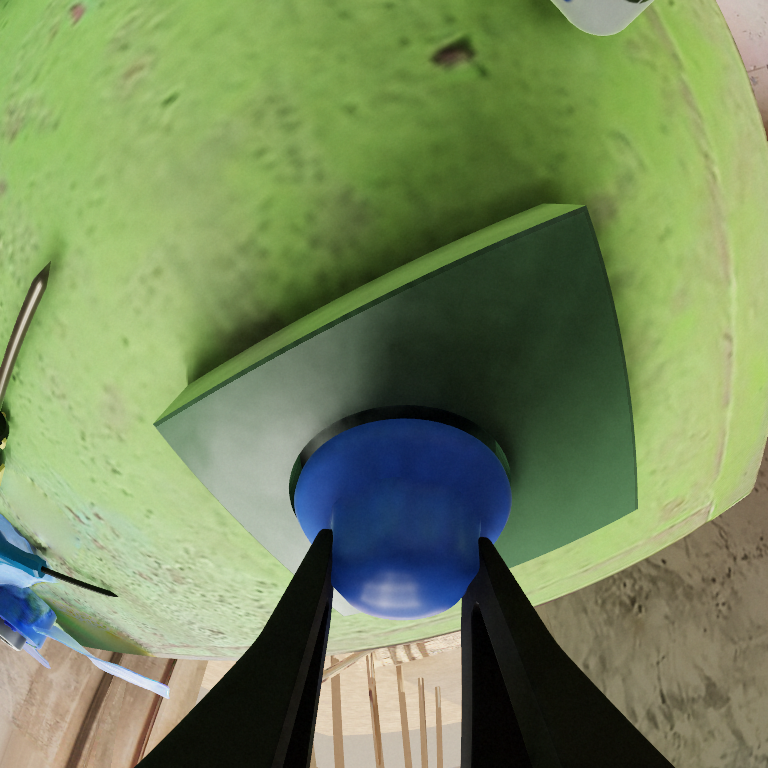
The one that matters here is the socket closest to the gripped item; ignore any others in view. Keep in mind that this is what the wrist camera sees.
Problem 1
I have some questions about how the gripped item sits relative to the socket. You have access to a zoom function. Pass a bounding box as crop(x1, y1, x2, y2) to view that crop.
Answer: crop(230, 350, 590, 710)
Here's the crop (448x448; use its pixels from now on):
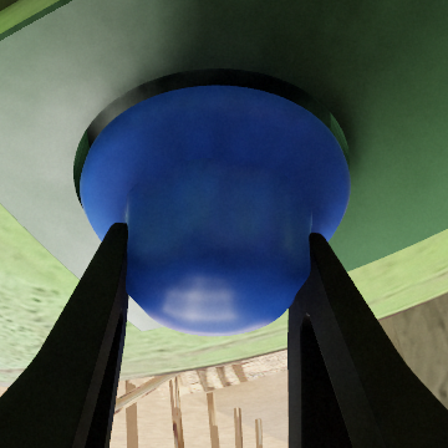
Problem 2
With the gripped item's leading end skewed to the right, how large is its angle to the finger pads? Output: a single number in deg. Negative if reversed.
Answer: 1
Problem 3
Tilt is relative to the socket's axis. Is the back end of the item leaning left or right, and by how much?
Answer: Left, 2°
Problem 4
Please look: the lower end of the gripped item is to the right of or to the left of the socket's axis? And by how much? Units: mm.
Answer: 0.4 mm right
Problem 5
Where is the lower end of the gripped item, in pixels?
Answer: [215, 197]
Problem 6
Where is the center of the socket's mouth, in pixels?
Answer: [212, 189]
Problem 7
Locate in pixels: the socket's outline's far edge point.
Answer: [218, 270]
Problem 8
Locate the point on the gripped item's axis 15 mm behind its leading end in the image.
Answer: [215, 254]
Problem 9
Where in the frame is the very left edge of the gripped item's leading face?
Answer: [85, 198]
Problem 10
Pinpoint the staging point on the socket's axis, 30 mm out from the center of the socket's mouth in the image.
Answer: [220, 309]
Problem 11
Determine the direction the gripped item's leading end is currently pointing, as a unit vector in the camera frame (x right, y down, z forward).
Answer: [0.04, -0.45, 0.89]
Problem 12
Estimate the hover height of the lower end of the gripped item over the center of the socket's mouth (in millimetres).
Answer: 2.7
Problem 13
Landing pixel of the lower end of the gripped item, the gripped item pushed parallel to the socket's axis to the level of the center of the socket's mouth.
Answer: [214, 189]
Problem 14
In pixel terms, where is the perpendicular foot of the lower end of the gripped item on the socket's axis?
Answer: [213, 198]
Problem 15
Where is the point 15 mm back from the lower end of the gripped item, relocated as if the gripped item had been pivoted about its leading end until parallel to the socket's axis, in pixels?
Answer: [219, 253]
